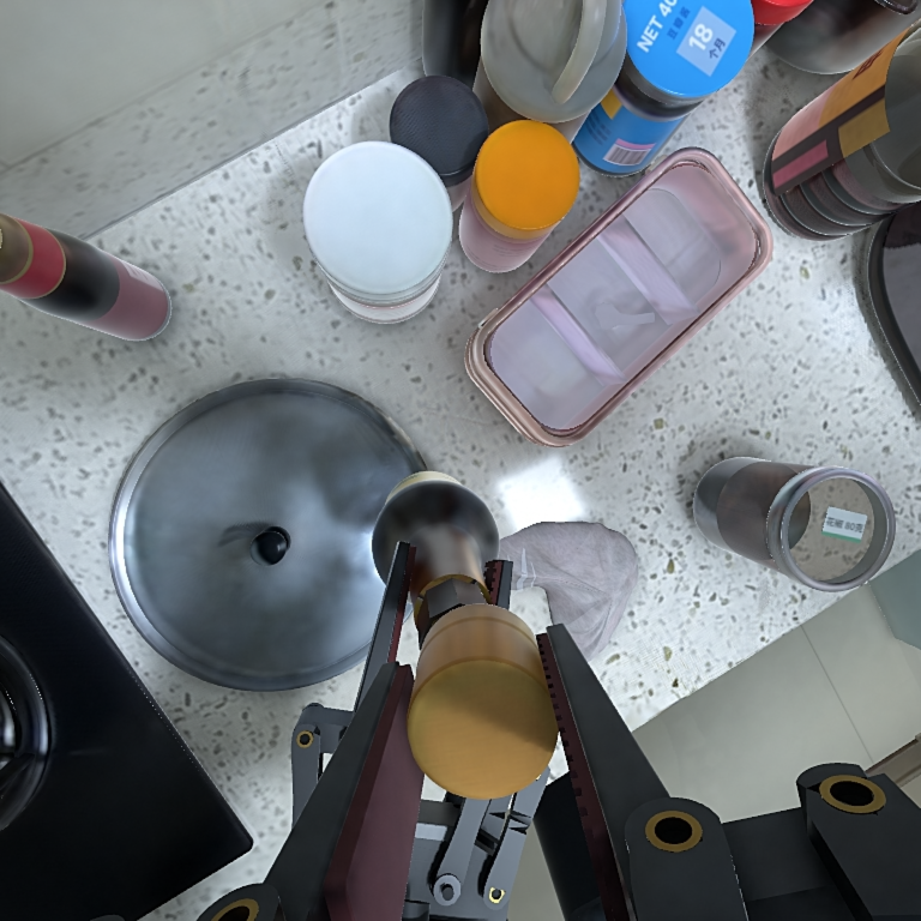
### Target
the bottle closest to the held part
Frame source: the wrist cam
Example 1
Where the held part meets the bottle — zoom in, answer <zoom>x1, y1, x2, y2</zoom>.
<zoom>370, 460, 670, 760</zoom>
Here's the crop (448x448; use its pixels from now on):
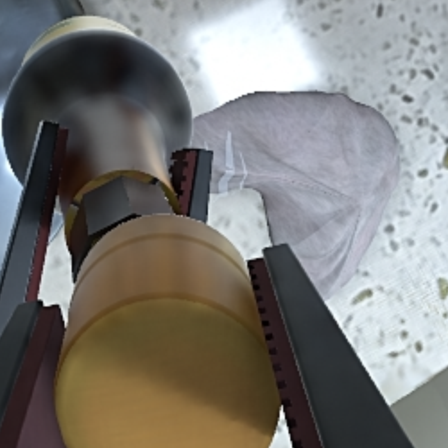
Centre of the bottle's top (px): (136, 274)
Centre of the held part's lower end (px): (164, 298)
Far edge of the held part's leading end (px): (187, 379)
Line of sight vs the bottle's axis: 23°
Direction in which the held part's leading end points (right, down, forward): [0.02, -0.14, 0.99]
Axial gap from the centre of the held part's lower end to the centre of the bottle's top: 33.1 mm
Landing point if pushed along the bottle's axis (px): (143, 234)
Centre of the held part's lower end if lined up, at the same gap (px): (155, 347)
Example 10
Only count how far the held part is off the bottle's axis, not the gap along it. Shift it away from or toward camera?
Away
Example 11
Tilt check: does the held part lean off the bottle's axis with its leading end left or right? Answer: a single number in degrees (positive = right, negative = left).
8
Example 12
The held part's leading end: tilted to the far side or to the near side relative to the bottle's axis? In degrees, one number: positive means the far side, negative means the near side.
-1
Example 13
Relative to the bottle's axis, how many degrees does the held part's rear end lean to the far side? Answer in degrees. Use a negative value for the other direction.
1
